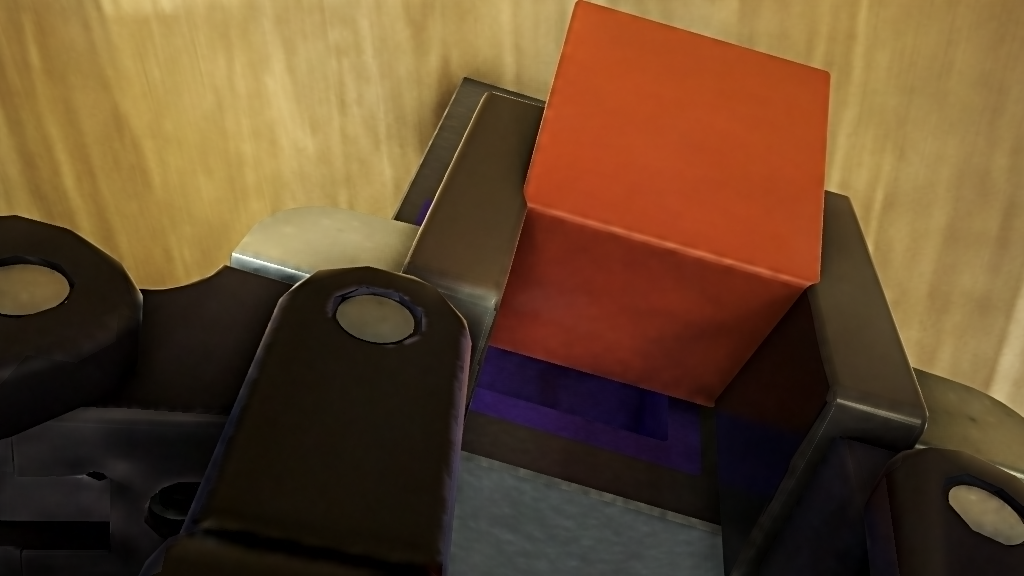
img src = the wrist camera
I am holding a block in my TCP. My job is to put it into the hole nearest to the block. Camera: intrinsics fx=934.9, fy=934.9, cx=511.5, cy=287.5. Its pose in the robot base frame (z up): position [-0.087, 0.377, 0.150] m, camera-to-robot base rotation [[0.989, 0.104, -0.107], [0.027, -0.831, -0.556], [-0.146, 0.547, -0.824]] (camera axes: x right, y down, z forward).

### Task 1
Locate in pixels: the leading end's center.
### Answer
[615, 277]
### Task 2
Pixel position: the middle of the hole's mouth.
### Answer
[545, 319]
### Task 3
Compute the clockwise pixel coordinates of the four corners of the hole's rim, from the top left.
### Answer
[447, 219], [668, 285], [668, 443], [390, 361]
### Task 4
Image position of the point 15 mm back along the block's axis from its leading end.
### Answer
[655, 198]
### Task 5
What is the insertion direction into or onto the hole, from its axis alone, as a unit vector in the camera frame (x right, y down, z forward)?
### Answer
[-0.25, 0.79, 0.57]
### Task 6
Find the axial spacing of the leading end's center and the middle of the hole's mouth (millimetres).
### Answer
8.9
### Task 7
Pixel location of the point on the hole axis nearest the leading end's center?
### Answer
[567, 257]
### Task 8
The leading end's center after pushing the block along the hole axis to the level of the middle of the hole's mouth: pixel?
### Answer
[592, 337]
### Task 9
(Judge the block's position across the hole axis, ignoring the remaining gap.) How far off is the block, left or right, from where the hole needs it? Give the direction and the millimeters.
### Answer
5.8 mm right
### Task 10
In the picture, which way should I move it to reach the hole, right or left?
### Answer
left
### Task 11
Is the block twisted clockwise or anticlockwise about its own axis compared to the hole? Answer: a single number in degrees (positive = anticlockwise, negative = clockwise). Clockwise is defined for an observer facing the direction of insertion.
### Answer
0
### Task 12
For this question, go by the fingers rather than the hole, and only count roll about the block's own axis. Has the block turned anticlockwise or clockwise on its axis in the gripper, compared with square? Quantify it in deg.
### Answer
1° anticlockwise
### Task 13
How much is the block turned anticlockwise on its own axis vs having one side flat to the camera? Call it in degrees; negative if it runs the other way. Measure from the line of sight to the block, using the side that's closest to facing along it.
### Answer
+13
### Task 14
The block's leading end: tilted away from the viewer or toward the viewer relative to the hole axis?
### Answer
away
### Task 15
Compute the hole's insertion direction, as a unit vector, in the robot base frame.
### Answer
[-0.23, -0.97, 0.00]
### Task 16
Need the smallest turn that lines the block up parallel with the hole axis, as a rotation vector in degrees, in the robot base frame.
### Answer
[-23, 5, 0]
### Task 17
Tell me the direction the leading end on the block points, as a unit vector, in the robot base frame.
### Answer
[-0.20, -0.89, -0.40]
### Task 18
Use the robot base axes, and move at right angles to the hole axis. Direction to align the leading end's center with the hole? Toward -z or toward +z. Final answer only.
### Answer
-z
